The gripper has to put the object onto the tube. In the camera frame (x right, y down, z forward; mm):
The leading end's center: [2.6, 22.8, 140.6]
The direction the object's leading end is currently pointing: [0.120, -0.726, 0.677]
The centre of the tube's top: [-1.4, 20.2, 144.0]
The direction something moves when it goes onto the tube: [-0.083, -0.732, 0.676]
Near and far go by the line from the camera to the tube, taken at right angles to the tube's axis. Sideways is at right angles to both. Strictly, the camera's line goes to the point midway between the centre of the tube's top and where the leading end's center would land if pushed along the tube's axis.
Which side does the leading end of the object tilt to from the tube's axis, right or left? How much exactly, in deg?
12° right
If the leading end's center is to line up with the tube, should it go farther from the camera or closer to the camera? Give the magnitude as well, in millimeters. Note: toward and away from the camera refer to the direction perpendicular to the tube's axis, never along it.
0.5 mm farther
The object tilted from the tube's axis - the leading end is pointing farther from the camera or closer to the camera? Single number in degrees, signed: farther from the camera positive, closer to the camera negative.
1
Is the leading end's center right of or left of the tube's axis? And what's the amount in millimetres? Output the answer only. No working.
3.6 mm right
